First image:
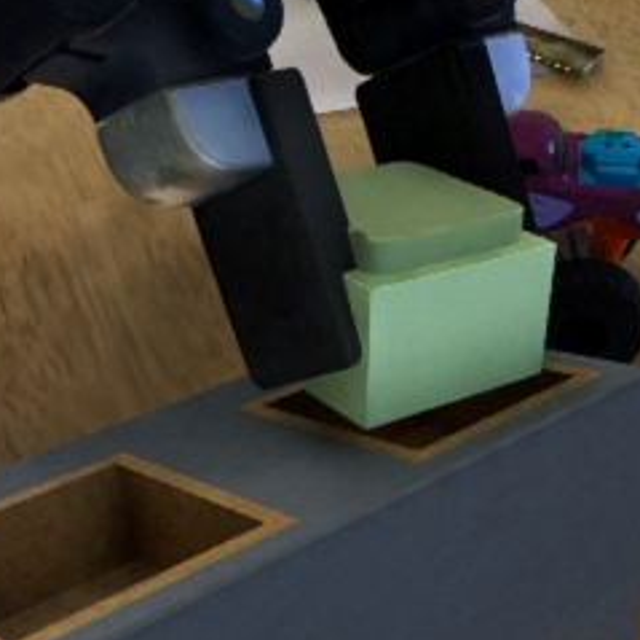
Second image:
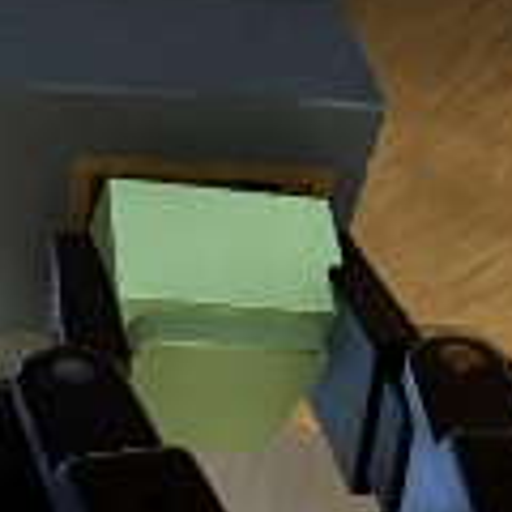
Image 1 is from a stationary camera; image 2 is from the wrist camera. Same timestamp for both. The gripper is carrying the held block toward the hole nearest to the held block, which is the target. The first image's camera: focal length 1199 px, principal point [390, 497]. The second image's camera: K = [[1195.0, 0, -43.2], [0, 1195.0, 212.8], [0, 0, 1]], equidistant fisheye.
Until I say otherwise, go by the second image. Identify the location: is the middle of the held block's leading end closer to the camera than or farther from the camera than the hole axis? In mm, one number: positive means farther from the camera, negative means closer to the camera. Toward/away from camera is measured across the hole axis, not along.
-5

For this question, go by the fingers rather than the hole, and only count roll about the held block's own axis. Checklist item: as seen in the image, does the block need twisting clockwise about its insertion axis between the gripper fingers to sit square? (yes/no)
No

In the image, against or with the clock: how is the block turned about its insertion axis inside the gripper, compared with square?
with the clock

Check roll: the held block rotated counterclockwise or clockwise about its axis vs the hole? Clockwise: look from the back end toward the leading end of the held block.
clockwise

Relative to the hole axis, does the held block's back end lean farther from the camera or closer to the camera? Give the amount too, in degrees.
11 degrees farther

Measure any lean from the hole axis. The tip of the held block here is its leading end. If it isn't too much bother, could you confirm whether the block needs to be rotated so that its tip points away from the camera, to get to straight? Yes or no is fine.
Yes
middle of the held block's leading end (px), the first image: [387, 359]
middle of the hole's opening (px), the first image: [418, 390]
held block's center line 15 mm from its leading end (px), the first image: [391, 259]
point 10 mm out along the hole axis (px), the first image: [411, 323]
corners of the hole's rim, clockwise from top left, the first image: [261, 405], [418, 342], [577, 375], [417, 451]
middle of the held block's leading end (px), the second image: [188, 259]
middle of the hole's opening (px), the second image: [187, 263]
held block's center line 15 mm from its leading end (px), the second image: [200, 346]
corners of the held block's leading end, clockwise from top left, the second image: [107, 176], [328, 199], [255, 327], [59, 313]
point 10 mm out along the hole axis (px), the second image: [196, 310]
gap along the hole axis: 4 mm
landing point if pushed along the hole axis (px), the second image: [185, 239]
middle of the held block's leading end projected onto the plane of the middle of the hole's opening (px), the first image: [390, 387]

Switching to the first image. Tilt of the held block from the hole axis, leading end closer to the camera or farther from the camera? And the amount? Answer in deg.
7 degrees farther

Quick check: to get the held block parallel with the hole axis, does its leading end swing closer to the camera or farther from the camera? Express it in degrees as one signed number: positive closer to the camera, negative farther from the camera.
7
